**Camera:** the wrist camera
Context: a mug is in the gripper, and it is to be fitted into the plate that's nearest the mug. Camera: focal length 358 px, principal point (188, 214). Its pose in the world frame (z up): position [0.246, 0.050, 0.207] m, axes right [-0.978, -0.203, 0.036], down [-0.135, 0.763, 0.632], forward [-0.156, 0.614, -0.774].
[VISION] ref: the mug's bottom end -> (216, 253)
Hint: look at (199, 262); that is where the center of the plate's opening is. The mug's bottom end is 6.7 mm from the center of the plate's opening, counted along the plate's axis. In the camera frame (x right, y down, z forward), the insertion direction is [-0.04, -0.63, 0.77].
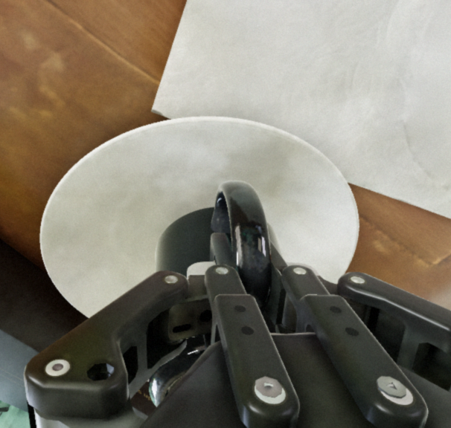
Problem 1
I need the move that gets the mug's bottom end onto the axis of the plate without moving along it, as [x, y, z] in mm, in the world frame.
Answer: [7.8, 17.8, 0.0]
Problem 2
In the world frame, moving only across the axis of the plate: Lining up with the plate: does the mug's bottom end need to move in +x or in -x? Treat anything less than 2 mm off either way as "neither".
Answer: +x
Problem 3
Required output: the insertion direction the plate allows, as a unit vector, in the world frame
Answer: [0.00, 0.00, -1.00]
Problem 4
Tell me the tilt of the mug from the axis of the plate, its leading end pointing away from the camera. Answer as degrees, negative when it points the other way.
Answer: +1
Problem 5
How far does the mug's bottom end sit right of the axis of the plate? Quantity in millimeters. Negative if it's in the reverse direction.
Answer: +12.9
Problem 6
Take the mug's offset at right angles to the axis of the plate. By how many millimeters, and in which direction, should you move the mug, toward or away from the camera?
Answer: 14.5 mm away from the camera
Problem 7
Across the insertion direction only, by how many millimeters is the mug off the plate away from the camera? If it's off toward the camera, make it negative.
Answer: -14.5 mm
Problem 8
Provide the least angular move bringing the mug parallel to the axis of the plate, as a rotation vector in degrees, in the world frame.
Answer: [0, 0, 0]
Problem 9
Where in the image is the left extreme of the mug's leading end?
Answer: (156, 259)
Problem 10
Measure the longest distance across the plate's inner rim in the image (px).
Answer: 309 px
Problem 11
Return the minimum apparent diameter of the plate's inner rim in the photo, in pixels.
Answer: 218 px
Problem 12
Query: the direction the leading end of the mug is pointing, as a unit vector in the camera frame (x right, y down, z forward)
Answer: [-0.03, -0.63, 0.78]
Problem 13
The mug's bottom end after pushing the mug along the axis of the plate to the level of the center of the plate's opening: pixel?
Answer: (215, 246)
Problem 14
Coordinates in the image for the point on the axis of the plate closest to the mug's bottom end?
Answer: (199, 269)
